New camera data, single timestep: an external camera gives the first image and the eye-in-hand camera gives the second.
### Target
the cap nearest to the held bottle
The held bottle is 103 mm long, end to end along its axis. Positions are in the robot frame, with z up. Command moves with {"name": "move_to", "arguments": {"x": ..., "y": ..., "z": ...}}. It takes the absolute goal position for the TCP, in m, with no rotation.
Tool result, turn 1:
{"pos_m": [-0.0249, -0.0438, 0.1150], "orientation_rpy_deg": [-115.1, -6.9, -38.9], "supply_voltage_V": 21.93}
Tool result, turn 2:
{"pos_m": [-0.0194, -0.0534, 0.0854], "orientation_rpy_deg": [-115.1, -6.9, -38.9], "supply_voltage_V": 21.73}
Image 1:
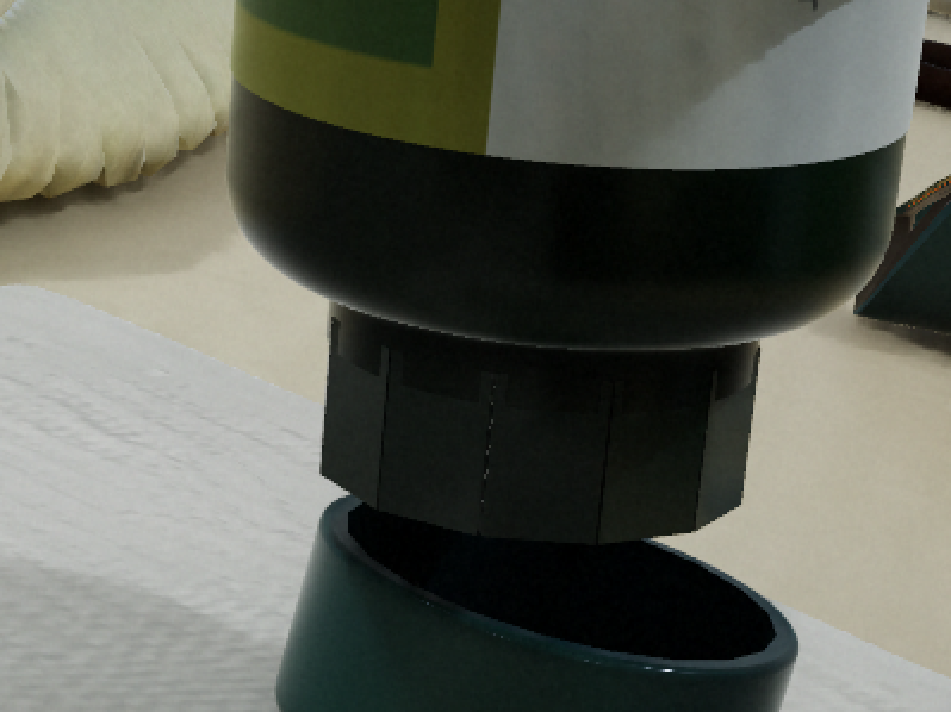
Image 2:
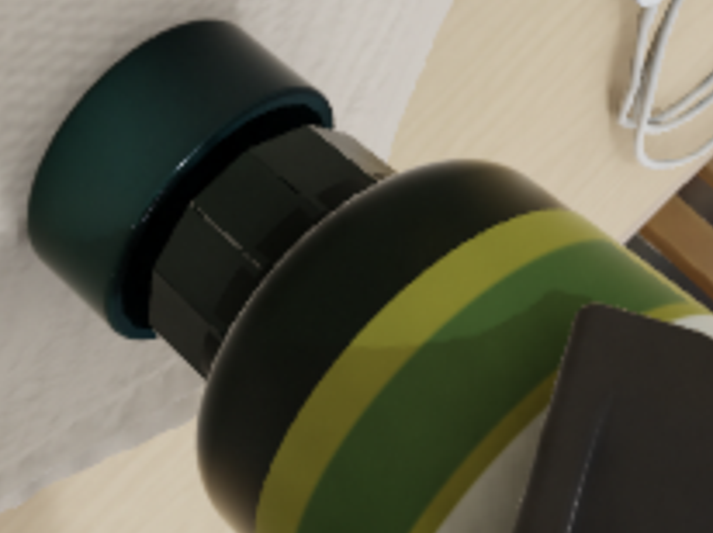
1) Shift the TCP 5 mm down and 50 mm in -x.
{"name": "move_to", "arguments": {"x": -0.0694, "y": -0.0534, "z": 0.0804}}
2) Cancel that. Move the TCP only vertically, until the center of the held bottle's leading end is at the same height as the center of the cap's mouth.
{"name": "move_to", "arguments": {"x": -0.0194, "y": -0.0534, "z": 0.0778}}
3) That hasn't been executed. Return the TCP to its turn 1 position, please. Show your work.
Now at [-0.0194, -0.0534, 0.0854]
Move by [-0.0055, 0.0096, 0.0296]
x: -0.0194 - 0.0055 = -0.0249
y: -0.0534 + 0.0096 = -0.0438
z: 0.0854 + 0.0296 = 0.1150
Final answer: {"name": "move_to", "arguments": {"x": -0.0249, "y": -0.0438, "z": 0.1150}}
